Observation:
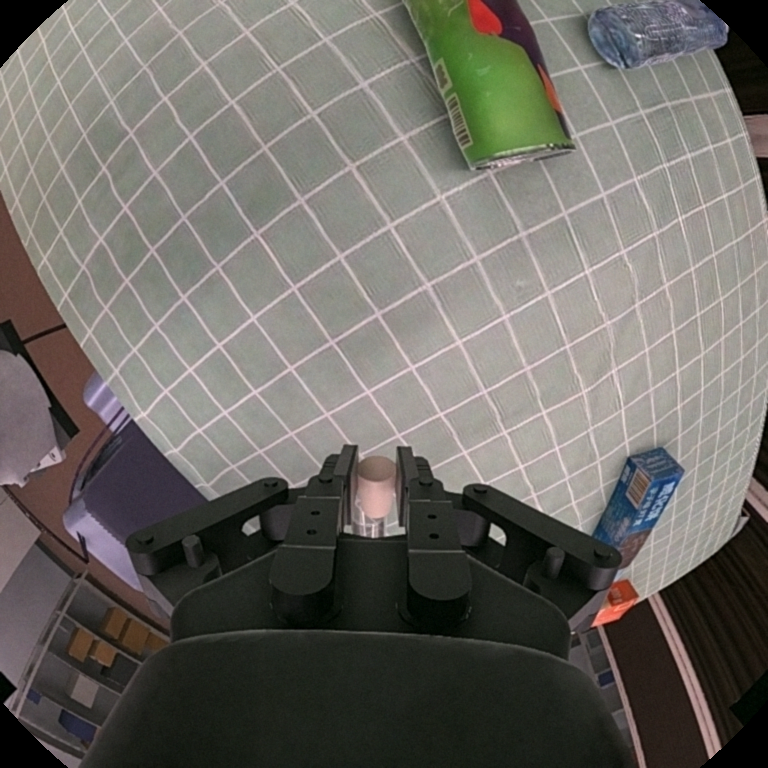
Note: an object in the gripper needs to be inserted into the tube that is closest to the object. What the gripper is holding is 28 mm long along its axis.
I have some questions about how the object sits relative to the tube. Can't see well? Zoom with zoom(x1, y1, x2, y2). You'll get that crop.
zoom(330, 460, 430, 560)
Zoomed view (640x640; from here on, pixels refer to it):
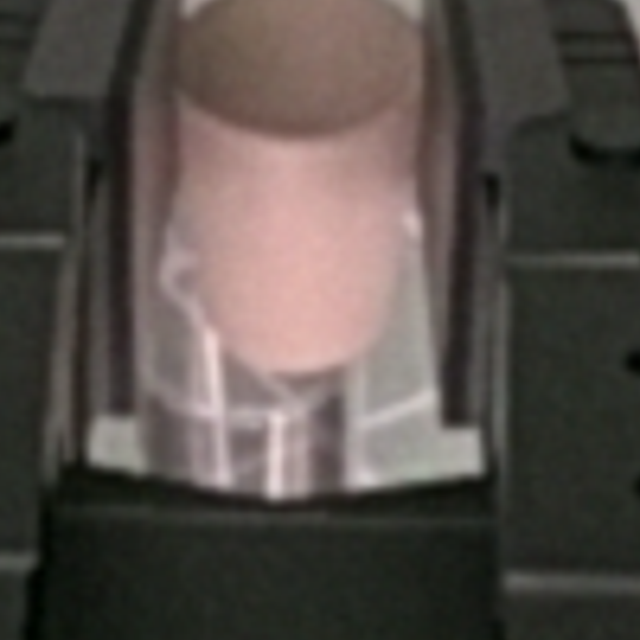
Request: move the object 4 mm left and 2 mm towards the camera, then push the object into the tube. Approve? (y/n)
Yes. It's already straight, so go ahead.
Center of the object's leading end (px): (295, 303)
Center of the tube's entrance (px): (243, 324)
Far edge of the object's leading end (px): (293, 234)
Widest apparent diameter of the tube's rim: 215 px
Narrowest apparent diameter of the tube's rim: 158 px
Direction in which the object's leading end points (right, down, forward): [-0.03, 0.88, 0.47]
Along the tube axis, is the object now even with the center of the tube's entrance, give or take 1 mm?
Yes
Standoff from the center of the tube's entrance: 1 mm
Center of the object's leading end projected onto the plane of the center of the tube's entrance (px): (295, 309)
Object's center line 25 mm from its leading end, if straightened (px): (294, 78)
